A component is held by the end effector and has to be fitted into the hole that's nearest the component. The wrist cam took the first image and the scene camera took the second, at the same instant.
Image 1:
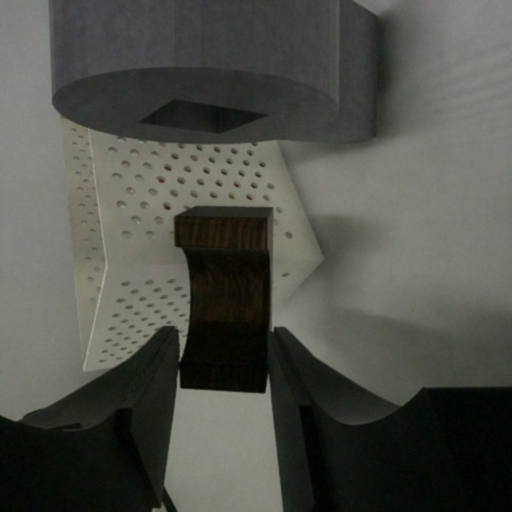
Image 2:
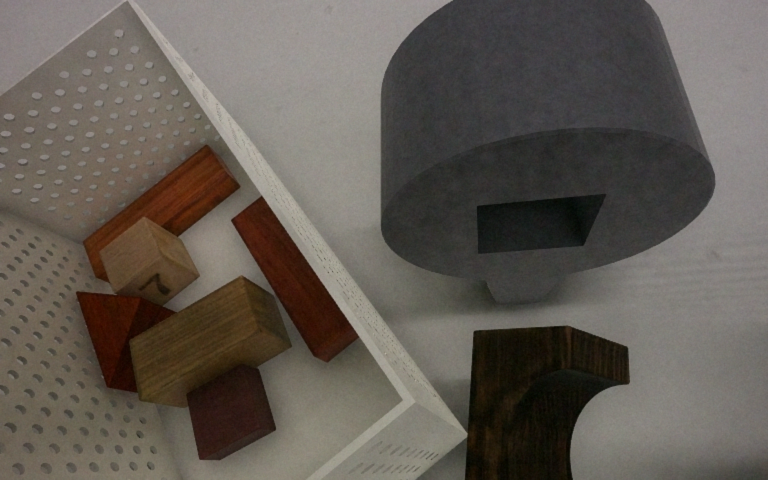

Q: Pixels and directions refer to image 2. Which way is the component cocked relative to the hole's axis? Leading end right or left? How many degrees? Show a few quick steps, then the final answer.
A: Leading end at (549, 337)
30 mm back along its center line: (548, 457)
If it were straight, that would be at (567, 458)
The difference has a component of 19.0 px left
At about 4.22 px/mm, that's 19.0 / 4.22 = 4.5 mm
Its back end leans asin(4.5 / 30) = 9° that way, so its leading end points right
So: Right, 9°
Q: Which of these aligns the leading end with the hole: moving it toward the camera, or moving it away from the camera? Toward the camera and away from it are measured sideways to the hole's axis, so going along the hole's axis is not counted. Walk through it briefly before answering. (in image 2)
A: Image 2: leading end at (549, 337), hole at (534, 227)
Image 1: leading end at (227, 210), hole at (201, 119)
Let g be the gap along the axis, d the offset away from image 2's camera, and s the offset to the right in image 2
s ≈ -0.6 mm
In image 2 it looks 30.4 mm out along the axis: 0.9 g + 0.43 d = 30.4
In image 1 it looks 8.4 mm across the axis (right is positive): 0.95 d + 0.31 s = 8.4
Solving: g = 29.5 mm, d = 9.0 mm
So: Toward
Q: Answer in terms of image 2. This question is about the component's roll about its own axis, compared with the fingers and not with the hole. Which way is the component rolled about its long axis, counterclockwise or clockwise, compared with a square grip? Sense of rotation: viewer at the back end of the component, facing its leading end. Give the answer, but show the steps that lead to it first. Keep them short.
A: Across its leading end, its midline runs from (505, 339) to (601, 336)
Square in the fingers, that would run from (500, 337) to (605, 337)
So it's rolled about 9° counterclockwise
So: Counterclockwise
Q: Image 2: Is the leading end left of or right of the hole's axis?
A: Left
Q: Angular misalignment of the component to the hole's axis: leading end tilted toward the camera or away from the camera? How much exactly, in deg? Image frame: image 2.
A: Toward, 3°
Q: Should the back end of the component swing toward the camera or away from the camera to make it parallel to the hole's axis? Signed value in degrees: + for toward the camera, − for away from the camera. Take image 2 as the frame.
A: 3
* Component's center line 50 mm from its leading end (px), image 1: (228, 348)
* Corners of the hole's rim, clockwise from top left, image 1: (136, 122), (174, 98), (270, 114), (220, 133)
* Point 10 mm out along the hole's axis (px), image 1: (201, 150)
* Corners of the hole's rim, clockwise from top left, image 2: (476, 205), (607, 193), (583, 245), (478, 254)
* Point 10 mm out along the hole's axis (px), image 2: (539, 260)
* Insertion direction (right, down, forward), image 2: [0.00, -0.90, 0.43]
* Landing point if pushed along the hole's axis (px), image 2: (534, 240)
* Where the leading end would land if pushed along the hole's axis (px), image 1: (226, 122)
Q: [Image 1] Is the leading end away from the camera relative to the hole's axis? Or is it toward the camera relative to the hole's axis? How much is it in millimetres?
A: Away, 3.6 mm
